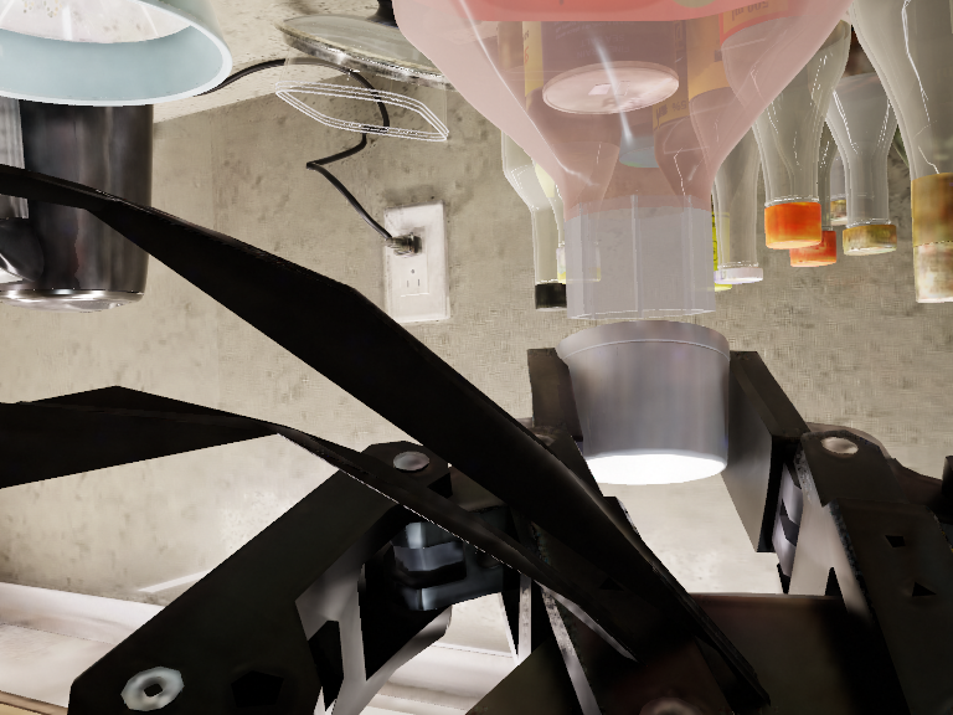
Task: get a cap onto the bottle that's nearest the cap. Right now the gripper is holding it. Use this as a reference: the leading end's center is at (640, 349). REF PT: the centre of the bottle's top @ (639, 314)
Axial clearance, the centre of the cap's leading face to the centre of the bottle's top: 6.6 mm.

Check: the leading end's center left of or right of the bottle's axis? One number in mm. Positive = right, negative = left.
-0.2
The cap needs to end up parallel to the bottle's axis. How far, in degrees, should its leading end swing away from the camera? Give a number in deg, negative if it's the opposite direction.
-18.2
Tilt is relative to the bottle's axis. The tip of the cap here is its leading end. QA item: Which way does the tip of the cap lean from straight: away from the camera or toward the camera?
The tip leans 18.2° away from the camera.
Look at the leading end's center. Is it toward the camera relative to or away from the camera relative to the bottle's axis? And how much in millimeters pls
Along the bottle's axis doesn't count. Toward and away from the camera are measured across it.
Can't tell exactly from this view: somewhere between 2.0 mm toward and 16.0 mm away. I'd look again from closer, or from another side.
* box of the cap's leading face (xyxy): [554, 319, 728, 375]
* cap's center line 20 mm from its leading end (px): (644, 452)
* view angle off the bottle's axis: 86.8 degrees
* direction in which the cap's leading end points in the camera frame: [0.02, -0.95, 0.32]
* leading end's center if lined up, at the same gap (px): (641, 349)
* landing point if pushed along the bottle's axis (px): (638, 315)
